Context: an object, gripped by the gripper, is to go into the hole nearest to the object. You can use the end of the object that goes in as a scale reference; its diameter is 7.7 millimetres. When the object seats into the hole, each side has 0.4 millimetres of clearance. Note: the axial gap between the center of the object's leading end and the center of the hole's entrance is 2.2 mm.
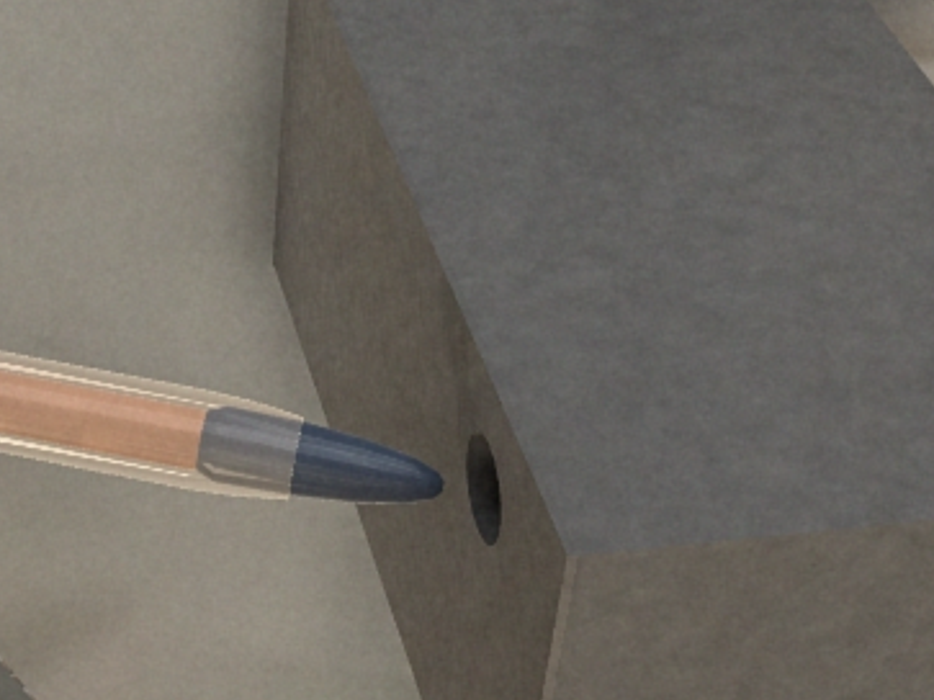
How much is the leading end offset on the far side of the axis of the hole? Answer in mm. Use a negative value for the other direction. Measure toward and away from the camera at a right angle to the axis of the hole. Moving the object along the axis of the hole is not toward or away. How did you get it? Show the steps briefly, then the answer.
Leading end at (443, 486), hole at (483, 488)
Gap along the axis ≈ 2.2 mm
Pushed straight in, it lands at (471, 483)
Its miss has a component of 10.9 px away from the camera
Scale that way ≈ 3.61 px/mm
Offset = 10.9 / 3.61 = 3.0 mm
=> +3.0

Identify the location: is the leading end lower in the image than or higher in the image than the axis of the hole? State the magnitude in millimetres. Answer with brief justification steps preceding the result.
Leading end at (443, 486), hole at (483, 488)
Gap along the axis ≈ 2.2 mm
Pushed straight in, it lands at (471, 483)
Its miss has a component of 5.4 px up in the image
Scale that way ≈ 13.47 px/mm
Offset = 5.4 / 13.47 = 0.4 mm
=> 0.4 mm higher

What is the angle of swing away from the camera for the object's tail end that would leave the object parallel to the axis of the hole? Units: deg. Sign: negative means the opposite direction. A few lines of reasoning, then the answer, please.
If it were straight, the object would be seen about 75° from end-on
It's seen about 88° from end-on
Its tail end leans 88 - 75 = 13° away from the camera, so its leading end points toward the camera
=> -13

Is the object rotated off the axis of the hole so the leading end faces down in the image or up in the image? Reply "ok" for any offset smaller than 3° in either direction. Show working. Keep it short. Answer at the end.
Leading end at (443, 486)
20 mm back along its center line: (182, 436)
If it were straight, that would be at (181, 513)
The difference has a component of 76.7 px up in the image
At about 13.22 px/mm, that's 76.7 / 13.22 = 5.8 mm
Its tail end leans asin(5.8 / 20) = 17° that way, so its leading end points down in the image
=> down

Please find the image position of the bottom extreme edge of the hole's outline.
(490, 546)

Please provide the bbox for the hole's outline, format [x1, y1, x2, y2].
[466, 430, 501, 545]

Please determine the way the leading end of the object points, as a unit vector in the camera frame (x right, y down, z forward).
[0.97, 0.17, -0.19]
